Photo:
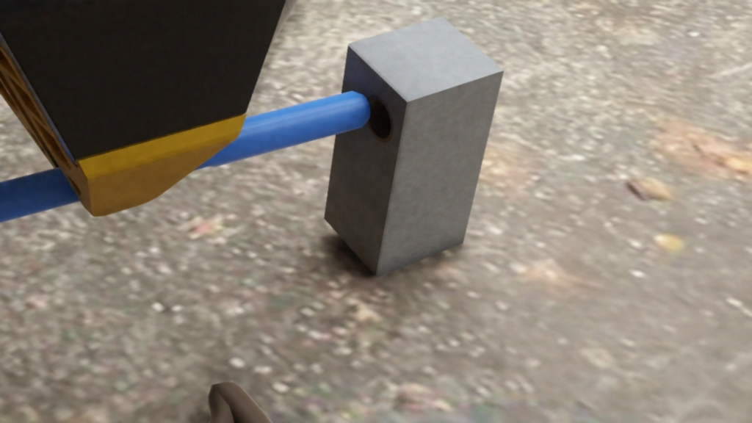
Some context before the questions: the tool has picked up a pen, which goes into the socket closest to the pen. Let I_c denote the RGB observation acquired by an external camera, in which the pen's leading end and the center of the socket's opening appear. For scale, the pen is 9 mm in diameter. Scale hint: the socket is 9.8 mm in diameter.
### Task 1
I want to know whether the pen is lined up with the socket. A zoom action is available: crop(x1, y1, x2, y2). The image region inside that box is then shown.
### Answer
crop(240, 0, 390, 150)
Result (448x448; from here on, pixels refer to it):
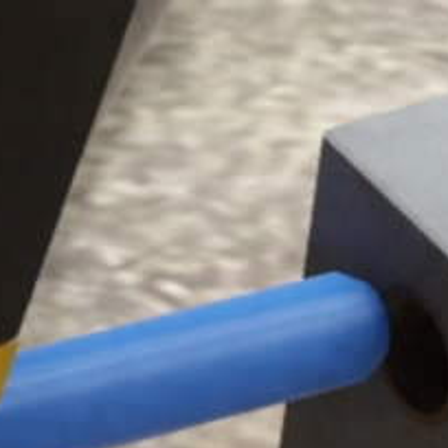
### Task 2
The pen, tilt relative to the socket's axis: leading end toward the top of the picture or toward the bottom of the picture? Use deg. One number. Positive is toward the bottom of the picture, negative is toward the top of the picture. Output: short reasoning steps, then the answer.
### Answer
Leading end at (364, 322)
30 mm back along its center line: (42, 406)
If it were straight, that would be at (44, 425)
The difference has a component of 18.3 px toward the top of the picture
At about 13.08 px/mm, that's 18.3 / 13.08 = 1.4 mm
Its rear end leans asin(1.4 / 30) = 3° that way, so its leading end points toward the bottom of the picture
Final answer: 3
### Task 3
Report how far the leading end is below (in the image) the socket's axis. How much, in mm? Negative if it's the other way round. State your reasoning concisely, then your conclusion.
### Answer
Leading end at (364, 322), socket at (414, 356)
Gap along the axis ≈ 2.4 mm
Pushed straight in, it lands at (388, 314)
Its miss has a component of 47.5 px toward the top of the picture
Scale that way ≈ 12.43 px/mm
Offset = 47.5 / 12.43 = 3.8 mm
Final answer: -3.8
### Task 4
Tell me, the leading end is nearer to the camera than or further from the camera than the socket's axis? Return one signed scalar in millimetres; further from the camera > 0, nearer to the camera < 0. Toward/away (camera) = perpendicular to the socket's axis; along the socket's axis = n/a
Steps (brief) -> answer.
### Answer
Leading end at (364, 322), socket at (414, 356)
Gap along the axis ≈ 2.4 mm
Pushed straight in, it lands at (388, 314)
Its miss has a component of 11.9 px further from the camera
Scale that way ≈ 6.39 px/mm
Offset = 11.9 / 6.39 = 1.9 mm
Final answer: 1.9
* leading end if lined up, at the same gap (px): (390, 364)
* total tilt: 3 deg
